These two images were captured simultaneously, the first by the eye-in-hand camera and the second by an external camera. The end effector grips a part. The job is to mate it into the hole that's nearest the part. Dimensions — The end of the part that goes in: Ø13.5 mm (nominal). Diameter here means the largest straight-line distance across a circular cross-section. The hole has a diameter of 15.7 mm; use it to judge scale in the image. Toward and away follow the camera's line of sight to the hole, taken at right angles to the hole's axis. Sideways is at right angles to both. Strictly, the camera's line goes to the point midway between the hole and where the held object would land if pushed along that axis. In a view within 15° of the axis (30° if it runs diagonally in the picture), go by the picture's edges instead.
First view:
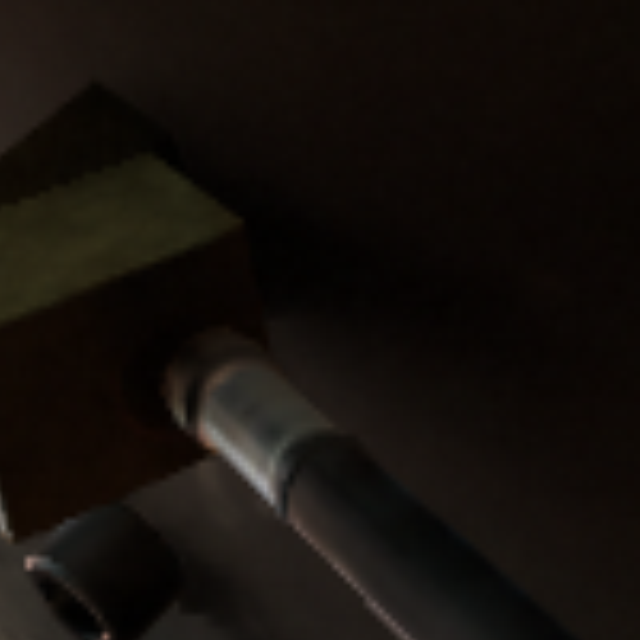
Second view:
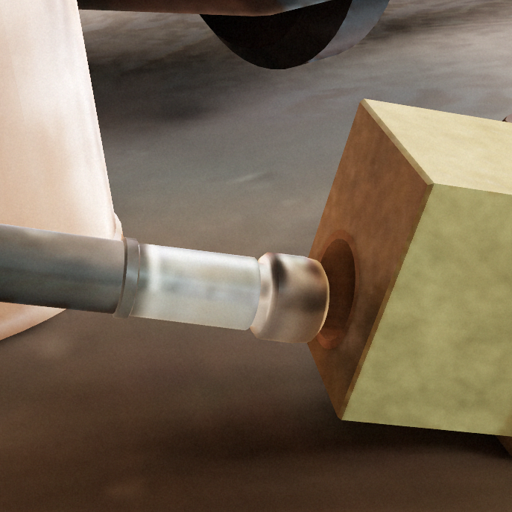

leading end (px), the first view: (208, 374)
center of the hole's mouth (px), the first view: (180, 374)
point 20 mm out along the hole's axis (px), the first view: (253, 444)
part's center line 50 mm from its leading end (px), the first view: (419, 573)
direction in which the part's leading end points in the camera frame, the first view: [-0.45, -0.46, 0.77]
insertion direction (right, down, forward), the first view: [-0.45, -0.46, 0.76]
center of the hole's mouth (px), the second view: (333, 289)
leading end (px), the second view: (316, 301)
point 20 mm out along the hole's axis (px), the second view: (208, 273)
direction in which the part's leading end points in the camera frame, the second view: [0.98, 0.13, 0.18]
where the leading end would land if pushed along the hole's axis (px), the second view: (327, 303)
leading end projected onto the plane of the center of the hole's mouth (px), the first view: (201, 368)

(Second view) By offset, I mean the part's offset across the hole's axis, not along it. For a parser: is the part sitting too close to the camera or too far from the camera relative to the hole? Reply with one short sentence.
It is too far from the camera.

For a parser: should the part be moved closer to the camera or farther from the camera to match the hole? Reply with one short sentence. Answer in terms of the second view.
It should be moved closer to the camera.

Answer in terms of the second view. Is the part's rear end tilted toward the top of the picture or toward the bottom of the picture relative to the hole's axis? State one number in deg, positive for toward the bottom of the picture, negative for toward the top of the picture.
0

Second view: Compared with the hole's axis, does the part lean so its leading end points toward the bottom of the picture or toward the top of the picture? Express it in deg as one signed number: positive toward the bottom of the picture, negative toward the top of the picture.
0

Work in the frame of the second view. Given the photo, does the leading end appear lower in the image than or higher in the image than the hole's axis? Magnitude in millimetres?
lower, 2.3 mm

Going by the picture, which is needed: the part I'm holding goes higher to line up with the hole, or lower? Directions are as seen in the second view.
higher
